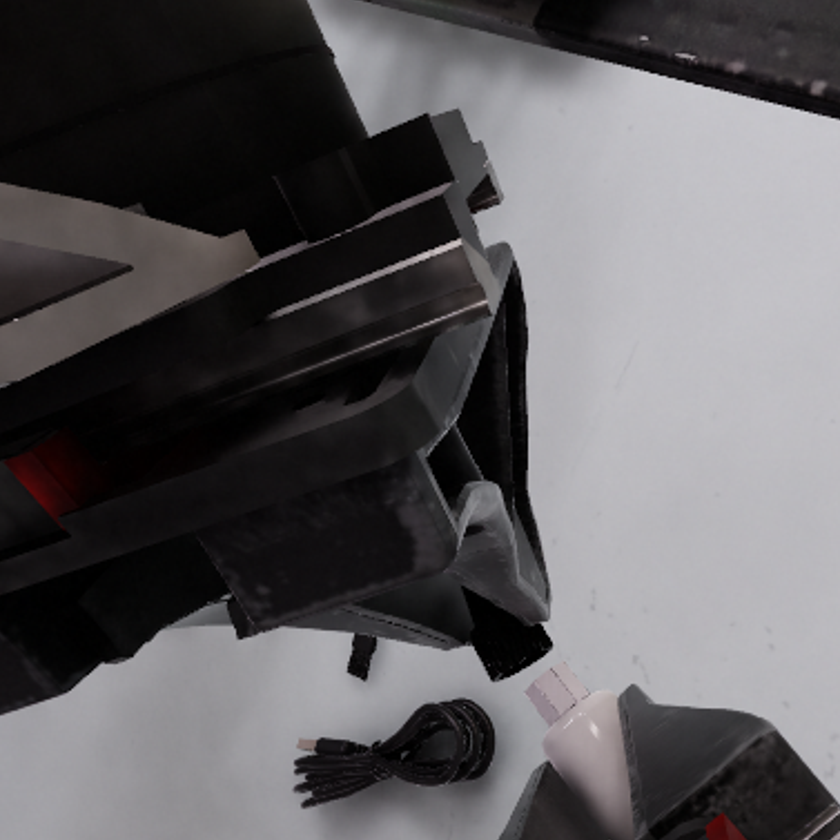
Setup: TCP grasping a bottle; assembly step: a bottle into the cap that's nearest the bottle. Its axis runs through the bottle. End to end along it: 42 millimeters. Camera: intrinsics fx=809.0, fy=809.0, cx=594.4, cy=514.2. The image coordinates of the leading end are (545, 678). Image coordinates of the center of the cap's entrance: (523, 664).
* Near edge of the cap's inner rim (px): (521, 661)
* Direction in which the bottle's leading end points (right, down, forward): [-0.62, -0.72, 0.30]
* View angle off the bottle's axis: 79°
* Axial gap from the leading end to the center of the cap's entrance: 5 mm
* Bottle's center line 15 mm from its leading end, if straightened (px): (579, 738)
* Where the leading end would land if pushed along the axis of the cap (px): (534, 658)
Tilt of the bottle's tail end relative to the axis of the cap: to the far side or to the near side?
Near side
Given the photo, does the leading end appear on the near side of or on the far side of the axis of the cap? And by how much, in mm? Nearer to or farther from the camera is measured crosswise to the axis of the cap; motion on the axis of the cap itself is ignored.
Can't tell exactly from this view: probably between 9 mm to the near side and 8 mm to the far side. A closer look or another angle would help.
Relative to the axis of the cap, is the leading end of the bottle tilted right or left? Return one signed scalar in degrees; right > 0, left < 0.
-8
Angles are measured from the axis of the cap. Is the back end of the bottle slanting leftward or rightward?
It slants rightward.
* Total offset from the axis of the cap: 3 mm
